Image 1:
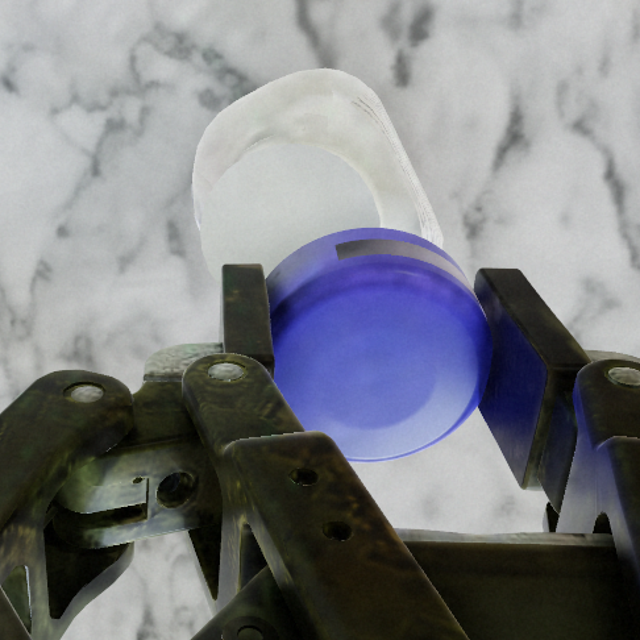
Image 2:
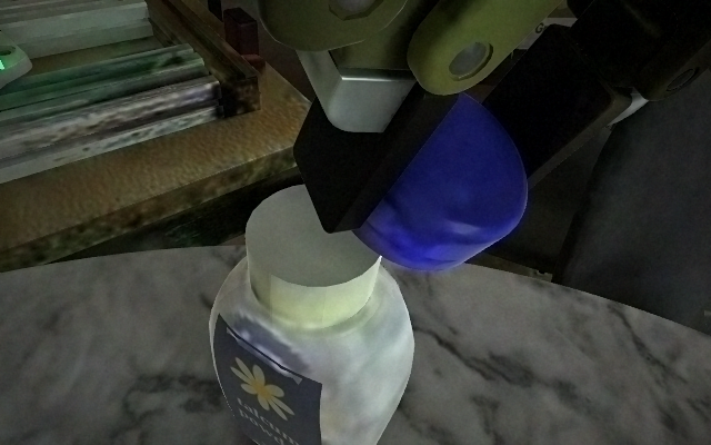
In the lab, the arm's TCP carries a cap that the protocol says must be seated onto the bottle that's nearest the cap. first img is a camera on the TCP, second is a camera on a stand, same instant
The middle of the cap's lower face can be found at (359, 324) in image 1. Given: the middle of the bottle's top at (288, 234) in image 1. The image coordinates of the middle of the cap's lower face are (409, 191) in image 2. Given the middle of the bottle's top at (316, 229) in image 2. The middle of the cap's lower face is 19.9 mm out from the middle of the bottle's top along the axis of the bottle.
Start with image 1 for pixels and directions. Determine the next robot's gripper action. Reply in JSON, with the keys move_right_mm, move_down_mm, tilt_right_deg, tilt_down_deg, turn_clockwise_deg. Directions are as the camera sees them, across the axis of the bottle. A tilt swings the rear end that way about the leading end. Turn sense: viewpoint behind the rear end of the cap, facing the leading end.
{"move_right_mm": -15.7, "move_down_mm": -14.0, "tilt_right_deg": -11, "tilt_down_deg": -19, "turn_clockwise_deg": 0}
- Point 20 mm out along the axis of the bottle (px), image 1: (274, 245)
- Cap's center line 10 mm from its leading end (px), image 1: (367, 354)
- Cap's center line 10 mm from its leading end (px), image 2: (433, 166)
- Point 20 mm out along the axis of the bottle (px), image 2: (319, 170)
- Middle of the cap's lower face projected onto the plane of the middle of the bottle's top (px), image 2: (395, 248)
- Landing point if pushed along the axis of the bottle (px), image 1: (364, 306)
